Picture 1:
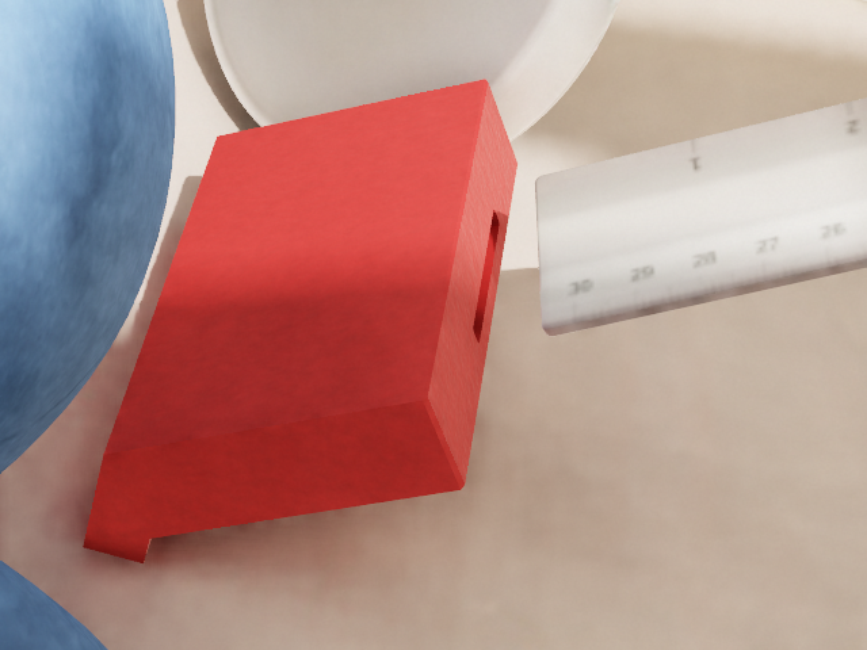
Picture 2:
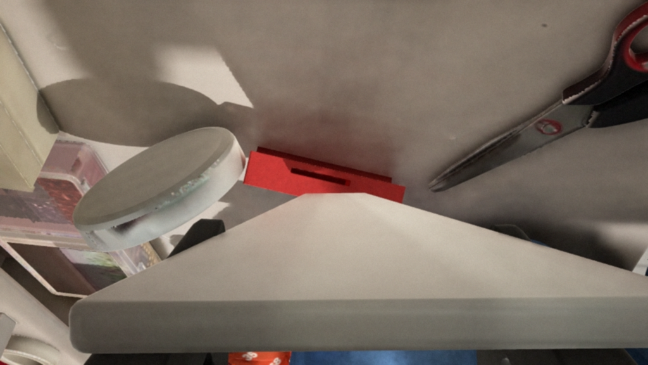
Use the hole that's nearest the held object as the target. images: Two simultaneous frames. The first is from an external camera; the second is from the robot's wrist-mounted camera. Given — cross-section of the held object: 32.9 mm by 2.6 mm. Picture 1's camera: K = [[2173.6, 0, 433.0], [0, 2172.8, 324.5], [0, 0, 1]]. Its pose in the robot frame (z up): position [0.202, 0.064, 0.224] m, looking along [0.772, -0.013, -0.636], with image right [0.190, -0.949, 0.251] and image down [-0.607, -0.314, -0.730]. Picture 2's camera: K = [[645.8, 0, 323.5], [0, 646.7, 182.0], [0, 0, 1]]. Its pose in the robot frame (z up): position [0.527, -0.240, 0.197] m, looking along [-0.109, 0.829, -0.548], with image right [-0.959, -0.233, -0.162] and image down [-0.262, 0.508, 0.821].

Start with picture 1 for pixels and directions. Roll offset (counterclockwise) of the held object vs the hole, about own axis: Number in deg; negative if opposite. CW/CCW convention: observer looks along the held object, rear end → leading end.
14
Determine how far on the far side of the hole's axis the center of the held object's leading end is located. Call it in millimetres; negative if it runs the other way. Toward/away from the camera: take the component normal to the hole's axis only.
-12.3
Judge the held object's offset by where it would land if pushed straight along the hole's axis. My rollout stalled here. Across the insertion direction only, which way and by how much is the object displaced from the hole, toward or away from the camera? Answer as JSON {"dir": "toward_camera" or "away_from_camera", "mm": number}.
{"dir": "toward_camera", "mm": 12.3}
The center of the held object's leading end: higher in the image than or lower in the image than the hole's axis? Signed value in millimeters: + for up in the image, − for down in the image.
1.4
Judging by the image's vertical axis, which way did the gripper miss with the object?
Up
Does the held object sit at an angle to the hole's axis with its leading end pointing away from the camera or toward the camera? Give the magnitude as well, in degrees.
Toward, 3 deg
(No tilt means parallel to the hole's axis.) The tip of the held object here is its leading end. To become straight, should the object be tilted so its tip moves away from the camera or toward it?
It should be tilted so its tip moves away from the camera.
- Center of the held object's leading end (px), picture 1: [538, 255]
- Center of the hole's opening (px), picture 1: [486, 274]
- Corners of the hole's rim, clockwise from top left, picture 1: [494, 207], [499, 223], [479, 345], [472, 329]
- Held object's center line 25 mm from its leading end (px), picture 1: [689, 221]
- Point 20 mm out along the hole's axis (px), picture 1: [601, 253]
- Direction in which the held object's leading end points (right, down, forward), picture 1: [-0.95, 0.21, 0.25]
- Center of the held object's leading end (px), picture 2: [335, 195]
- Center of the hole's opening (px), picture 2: [320, 176]
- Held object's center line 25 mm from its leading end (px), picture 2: [335, 196]
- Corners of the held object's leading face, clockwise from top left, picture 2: [304, 193], [365, 192], [366, 197], [304, 198]
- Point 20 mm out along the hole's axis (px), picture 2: [322, 176]
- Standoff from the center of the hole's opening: 12.5 mm
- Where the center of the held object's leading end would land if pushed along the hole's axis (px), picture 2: [333, 195]
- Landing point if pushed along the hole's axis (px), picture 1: [465, 269]
